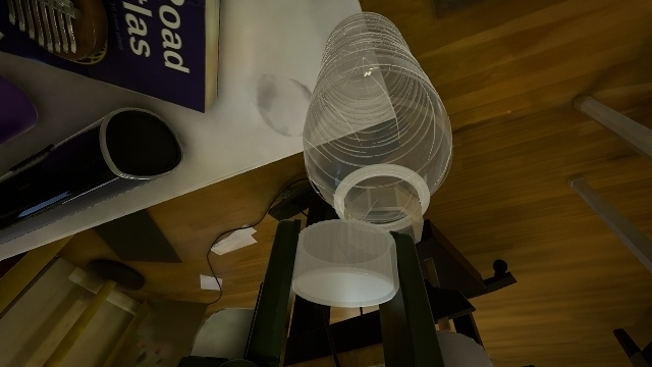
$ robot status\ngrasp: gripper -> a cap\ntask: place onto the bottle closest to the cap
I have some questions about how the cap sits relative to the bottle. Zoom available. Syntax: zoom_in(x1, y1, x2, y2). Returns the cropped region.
zoom_in(190, 107, 450, 367)
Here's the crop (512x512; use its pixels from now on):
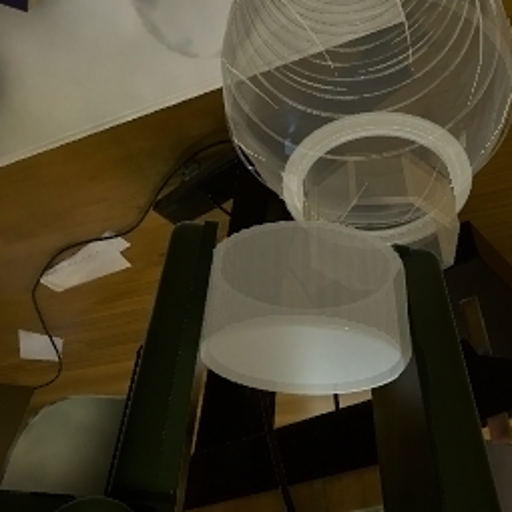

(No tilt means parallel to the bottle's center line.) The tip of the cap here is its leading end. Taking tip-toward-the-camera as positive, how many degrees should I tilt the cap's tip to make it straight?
-9 degrees

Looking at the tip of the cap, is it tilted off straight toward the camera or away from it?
Toward

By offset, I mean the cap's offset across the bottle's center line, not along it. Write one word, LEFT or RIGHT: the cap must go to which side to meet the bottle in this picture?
RIGHT

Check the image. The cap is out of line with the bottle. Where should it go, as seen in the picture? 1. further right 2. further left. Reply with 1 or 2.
1

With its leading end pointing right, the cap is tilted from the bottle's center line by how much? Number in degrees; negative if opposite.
0

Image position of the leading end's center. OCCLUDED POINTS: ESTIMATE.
(304, 272)

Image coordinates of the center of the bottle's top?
(382, 247)

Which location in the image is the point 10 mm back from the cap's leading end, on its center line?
(303, 338)

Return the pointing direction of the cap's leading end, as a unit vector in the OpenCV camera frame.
[0.05, -0.76, 0.65]

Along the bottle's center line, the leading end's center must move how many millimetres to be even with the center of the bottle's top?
5 mm

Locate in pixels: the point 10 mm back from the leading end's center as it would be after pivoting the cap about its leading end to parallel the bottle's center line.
(303, 333)

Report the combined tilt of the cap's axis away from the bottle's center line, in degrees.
9
